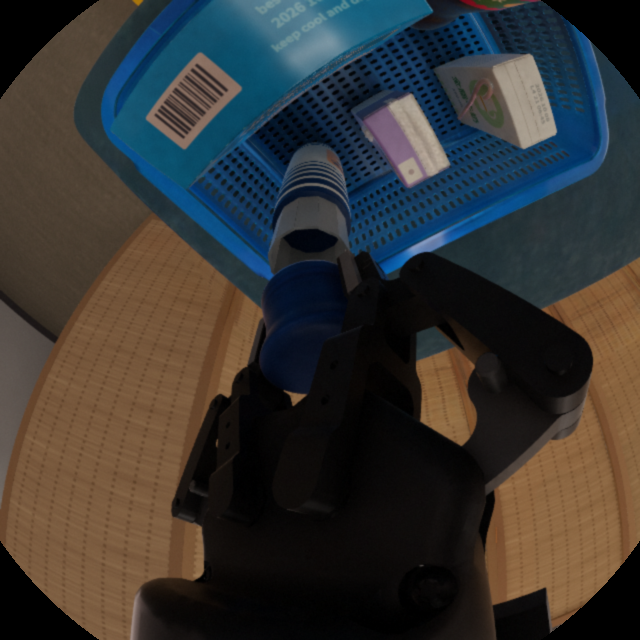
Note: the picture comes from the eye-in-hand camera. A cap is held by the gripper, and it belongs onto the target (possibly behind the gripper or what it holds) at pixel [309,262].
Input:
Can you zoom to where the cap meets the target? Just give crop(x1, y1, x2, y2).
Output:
crop(160, 150, 390, 380)
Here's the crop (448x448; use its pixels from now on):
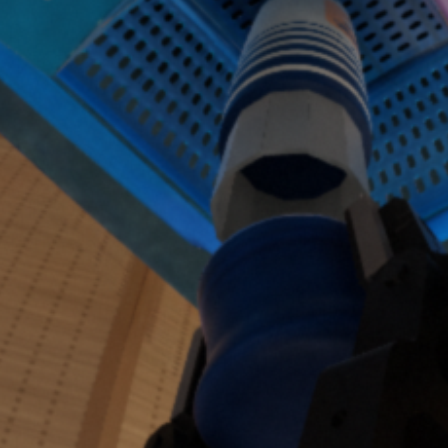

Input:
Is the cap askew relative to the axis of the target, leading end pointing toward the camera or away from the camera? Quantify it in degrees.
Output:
5° away

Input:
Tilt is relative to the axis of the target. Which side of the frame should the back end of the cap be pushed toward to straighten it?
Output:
Left

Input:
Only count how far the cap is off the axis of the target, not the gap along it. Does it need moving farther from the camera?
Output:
No.

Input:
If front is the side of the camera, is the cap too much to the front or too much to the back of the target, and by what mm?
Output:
Too much to the back, 13.0 mm.
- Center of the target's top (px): x=290, y=218
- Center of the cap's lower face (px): x=292, y=294
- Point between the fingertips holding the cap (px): x=301, y=297
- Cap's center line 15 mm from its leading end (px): x=302, y=337
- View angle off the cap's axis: 41°
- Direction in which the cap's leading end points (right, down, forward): [-0.17, -0.70, 0.70]
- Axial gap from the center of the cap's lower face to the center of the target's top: 13.9 mm
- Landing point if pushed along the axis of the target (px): x=294, y=257
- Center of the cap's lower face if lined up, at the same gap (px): x=288, y=254
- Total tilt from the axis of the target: 11°
